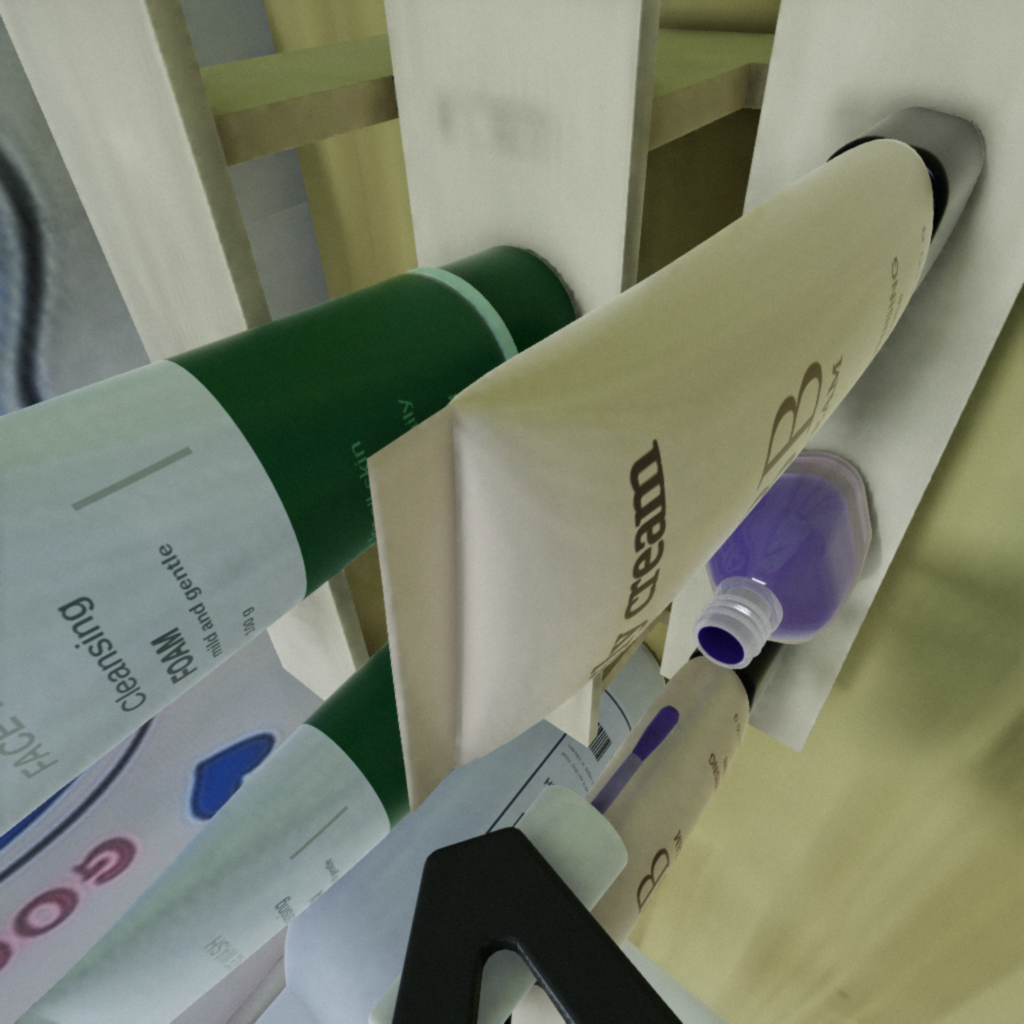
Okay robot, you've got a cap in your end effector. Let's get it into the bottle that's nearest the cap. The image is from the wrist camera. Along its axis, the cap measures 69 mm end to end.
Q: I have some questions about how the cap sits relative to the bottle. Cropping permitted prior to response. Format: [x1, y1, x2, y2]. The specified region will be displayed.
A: [530, 580, 780, 830]
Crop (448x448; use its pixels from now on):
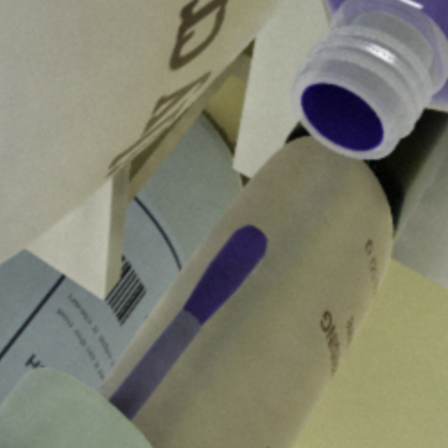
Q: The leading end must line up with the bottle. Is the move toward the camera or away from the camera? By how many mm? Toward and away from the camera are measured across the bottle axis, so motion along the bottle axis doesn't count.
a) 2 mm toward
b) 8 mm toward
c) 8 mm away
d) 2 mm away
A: b
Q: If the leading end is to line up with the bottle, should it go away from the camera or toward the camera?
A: Toward
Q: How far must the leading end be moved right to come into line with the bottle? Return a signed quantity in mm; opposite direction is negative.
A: 0
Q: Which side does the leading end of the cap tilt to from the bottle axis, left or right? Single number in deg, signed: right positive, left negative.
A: 3
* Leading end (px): (256, 235)
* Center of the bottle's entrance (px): (340, 118)
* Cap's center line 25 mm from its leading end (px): (115, 416)
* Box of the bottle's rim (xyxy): [301, 84, 382, 150]
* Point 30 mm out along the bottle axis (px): (195, 331)
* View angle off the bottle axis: 52 degrees
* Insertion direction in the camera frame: [0.62, -0.54, 0.57]
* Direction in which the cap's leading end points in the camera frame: [0.66, -0.52, 0.55]
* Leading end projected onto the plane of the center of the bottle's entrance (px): (311, 154)
